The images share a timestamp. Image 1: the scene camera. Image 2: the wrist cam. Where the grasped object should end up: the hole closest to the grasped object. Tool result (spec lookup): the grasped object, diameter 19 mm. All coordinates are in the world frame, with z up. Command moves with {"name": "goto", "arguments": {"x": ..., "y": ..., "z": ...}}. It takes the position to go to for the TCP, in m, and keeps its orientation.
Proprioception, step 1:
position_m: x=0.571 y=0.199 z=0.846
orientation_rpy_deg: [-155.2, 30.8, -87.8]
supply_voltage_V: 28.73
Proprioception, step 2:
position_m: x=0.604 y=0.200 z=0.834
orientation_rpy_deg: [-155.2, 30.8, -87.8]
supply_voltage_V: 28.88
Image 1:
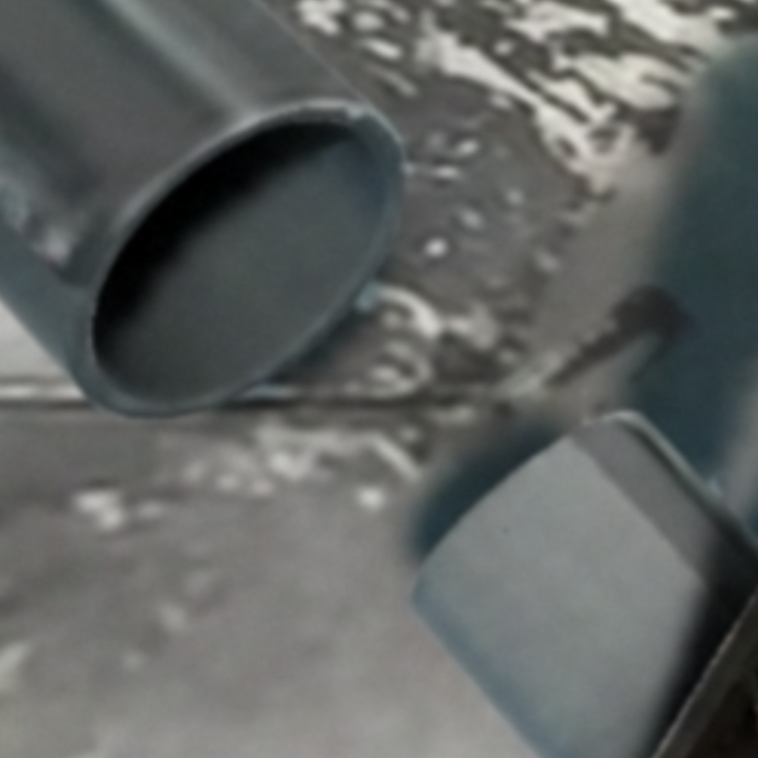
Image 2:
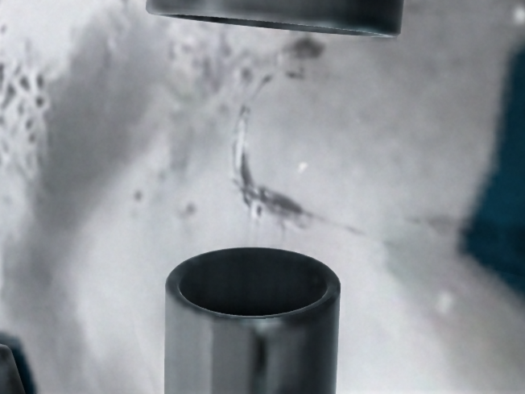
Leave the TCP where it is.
{"name": "goto", "arguments": {"x": 0.604, "y": 0.200, "z": 0.834}}
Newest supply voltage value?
28.88 V
